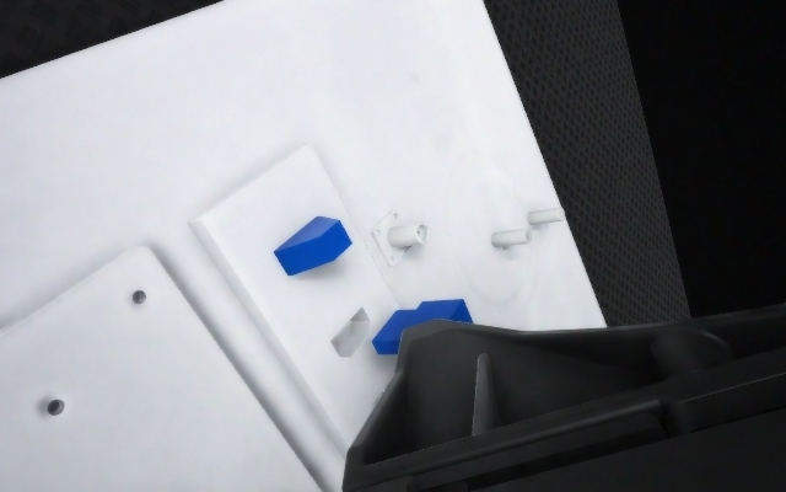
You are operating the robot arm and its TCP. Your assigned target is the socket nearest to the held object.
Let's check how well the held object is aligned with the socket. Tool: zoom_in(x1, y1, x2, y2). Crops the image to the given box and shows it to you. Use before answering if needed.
zoom_in(300, 290, 440, 430)
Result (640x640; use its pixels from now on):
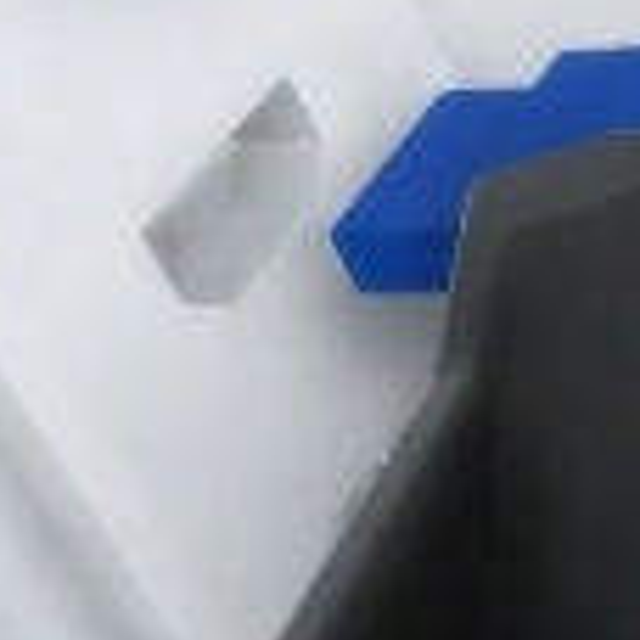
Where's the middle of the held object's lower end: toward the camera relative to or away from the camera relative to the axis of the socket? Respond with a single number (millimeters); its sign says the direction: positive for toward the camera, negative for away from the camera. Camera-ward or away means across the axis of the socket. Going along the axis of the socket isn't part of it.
-5.5
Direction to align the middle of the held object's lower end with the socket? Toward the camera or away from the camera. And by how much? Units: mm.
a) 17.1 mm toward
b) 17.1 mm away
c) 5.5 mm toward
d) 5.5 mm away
c
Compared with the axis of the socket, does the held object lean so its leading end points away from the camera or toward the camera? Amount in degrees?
4.9° toward
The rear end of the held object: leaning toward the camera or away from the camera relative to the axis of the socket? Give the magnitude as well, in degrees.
4.9° away
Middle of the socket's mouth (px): (248, 203)
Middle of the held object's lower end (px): (409, 204)
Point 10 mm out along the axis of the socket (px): (341, 204)
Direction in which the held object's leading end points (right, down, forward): [-0.78, 0.11, 0.61]
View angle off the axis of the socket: 42.7°
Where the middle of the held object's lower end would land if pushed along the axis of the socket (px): (300, 202)
